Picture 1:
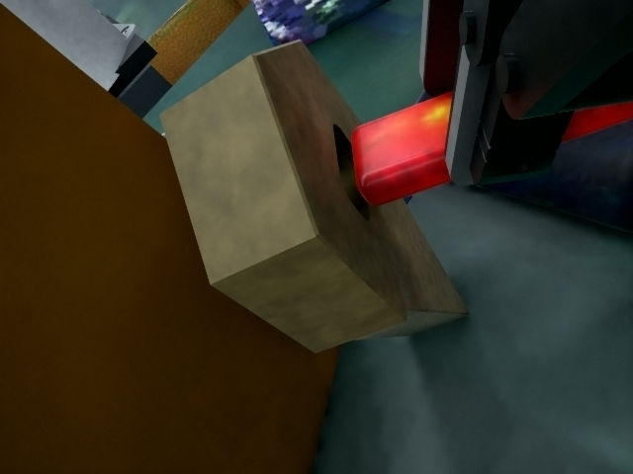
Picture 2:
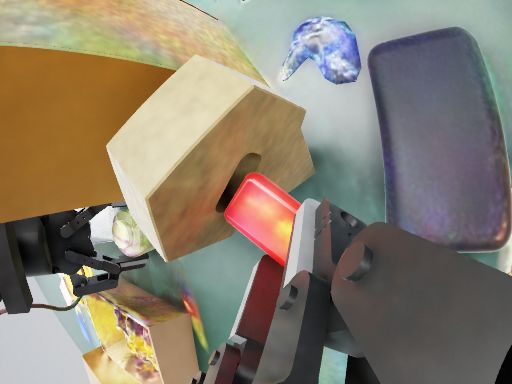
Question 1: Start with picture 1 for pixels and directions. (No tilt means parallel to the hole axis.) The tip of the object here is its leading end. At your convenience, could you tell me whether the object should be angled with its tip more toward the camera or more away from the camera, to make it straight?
Away

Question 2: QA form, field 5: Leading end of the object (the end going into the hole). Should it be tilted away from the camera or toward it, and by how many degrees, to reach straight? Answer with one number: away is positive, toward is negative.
4°

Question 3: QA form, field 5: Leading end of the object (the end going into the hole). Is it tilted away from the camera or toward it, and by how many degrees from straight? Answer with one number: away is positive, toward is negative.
-4°

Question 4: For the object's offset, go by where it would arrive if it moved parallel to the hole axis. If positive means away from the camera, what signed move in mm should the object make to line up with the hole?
+2.8 mm

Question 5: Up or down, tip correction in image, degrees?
Down 6°
